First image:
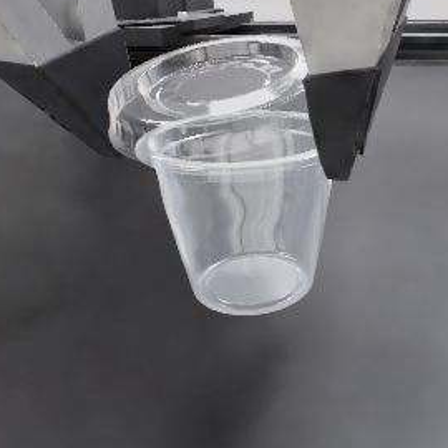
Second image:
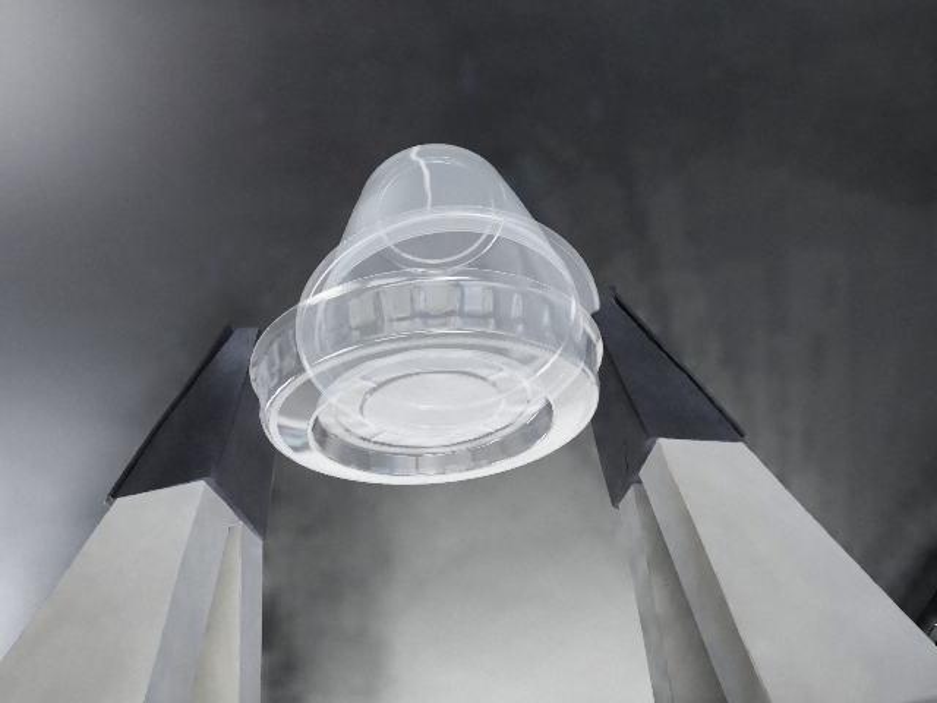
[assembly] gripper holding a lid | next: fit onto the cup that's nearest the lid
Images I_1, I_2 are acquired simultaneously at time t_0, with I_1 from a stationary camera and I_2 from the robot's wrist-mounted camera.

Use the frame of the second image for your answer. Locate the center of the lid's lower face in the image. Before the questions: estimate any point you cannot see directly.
[430, 377]

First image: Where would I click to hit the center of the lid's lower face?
[227, 104]

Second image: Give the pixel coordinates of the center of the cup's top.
[451, 344]

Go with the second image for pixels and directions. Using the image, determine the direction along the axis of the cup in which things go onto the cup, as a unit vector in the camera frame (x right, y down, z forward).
[-0.11, -0.69, 0.72]

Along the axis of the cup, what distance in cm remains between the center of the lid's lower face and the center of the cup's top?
0.59 cm

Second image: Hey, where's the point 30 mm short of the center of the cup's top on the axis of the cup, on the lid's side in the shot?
[475, 530]

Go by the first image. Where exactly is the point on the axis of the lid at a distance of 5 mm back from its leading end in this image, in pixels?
[222, 82]

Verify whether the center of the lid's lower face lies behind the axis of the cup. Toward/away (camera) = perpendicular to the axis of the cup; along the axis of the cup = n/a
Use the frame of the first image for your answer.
Yes

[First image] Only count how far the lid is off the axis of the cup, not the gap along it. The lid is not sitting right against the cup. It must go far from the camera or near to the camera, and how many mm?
Near to the camera, by 1.4 mm.

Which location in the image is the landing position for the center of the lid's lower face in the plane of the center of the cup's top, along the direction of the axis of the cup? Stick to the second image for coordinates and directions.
[427, 348]

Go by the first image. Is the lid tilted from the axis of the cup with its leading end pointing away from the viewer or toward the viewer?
Away

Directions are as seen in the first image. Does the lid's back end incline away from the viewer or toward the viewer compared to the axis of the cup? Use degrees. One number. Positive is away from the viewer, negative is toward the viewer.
-12

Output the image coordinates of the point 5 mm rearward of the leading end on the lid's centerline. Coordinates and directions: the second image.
[432, 410]

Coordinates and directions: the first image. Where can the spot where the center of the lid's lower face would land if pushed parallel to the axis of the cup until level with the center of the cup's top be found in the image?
[229, 132]

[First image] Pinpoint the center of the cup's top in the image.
[244, 133]

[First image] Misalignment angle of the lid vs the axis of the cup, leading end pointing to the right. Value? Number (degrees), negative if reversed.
7

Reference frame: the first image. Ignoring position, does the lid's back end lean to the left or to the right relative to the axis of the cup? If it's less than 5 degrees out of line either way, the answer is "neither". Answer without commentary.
Left
